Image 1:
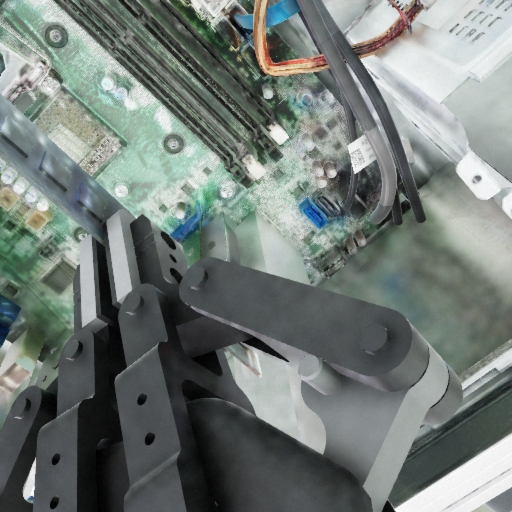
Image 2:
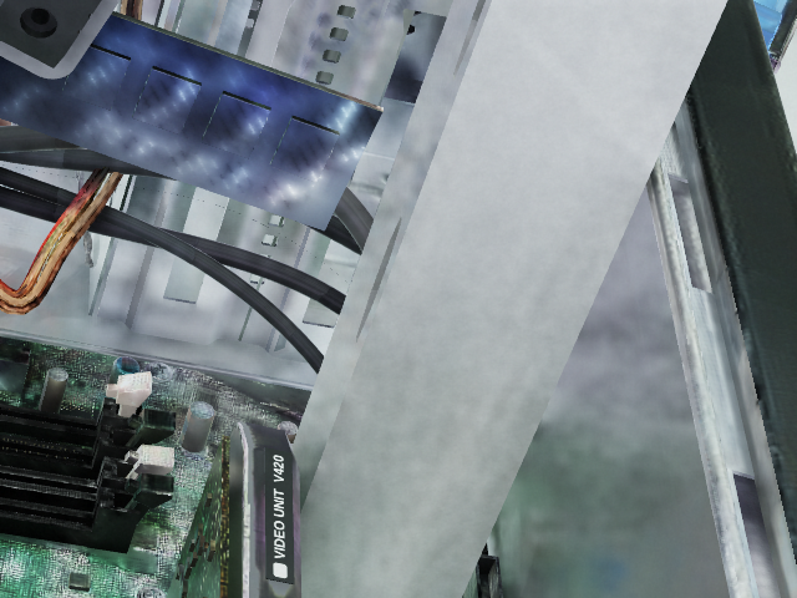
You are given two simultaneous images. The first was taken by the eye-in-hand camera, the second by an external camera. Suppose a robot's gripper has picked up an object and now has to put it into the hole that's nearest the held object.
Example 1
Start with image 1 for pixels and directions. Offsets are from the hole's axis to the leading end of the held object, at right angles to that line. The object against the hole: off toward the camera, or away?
toward the camera

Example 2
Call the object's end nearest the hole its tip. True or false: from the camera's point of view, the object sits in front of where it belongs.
True

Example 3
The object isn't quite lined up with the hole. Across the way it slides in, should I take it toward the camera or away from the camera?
away

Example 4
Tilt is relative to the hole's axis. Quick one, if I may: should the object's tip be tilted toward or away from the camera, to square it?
Toward
